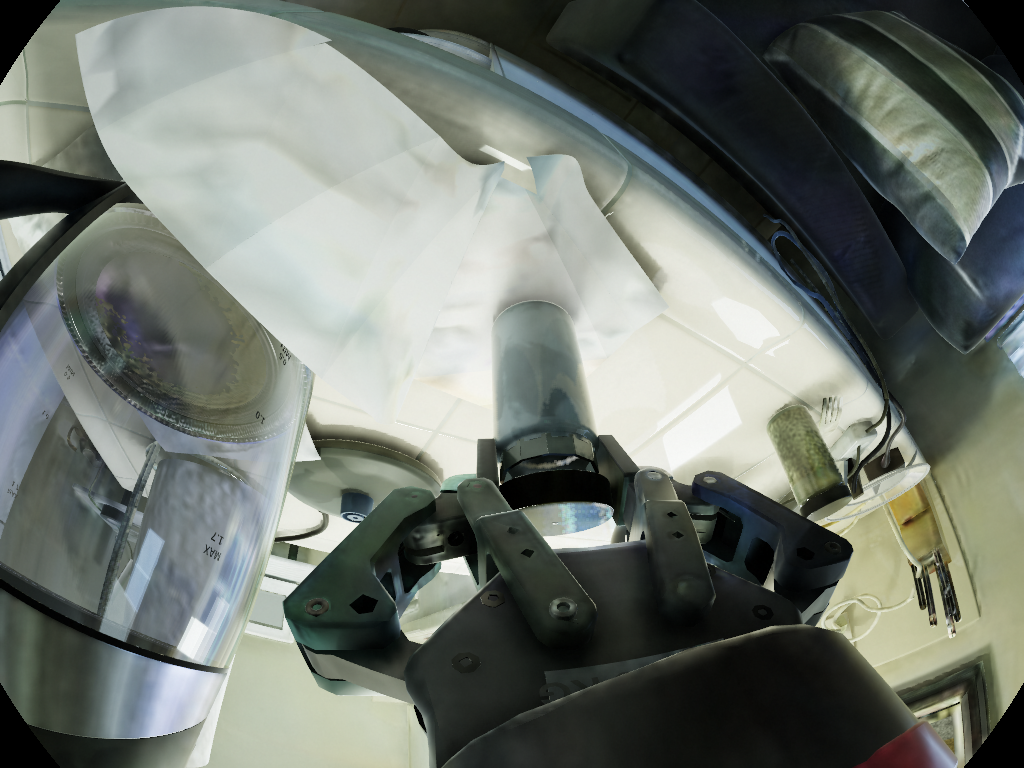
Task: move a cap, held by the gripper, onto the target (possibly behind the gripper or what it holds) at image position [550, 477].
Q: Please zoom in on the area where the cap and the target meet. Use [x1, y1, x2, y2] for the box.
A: [470, 400, 670, 600]
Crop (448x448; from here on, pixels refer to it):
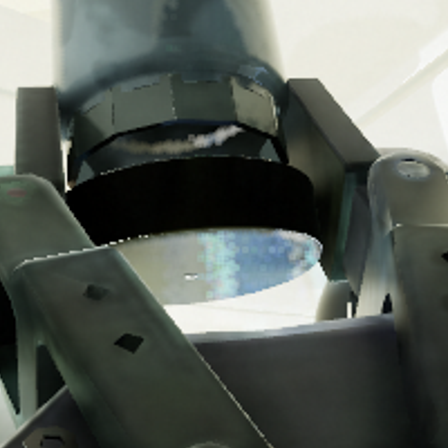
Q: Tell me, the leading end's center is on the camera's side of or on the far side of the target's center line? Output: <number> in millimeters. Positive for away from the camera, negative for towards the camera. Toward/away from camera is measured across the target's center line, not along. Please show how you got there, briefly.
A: Leading end at x=183, y=206, target at x=179, y=174
Gap along the axis ≈ 6.0 mm
Pushed straight on, it lands at x=180, y=174
Its miss has a component of 0.0 px towards the camera
Scale that way ≈ 2.59 px/mm
Offset = 0.0 / 2.59 = 0.0 mm
Answer: 0.0
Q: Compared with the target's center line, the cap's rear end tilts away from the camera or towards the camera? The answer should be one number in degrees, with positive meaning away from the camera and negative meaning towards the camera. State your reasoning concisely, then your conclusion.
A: If it were straight, the cap would be seen about 65° from end-on
It's seen about 71° from end-on
Its rear end leans 71 - 65 = 6° away from the camera, so its leading end points towards the camera
Answer: 6
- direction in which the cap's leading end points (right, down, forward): [-0.05, -0.82, 0.57]
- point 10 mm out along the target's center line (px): x=184, y=227
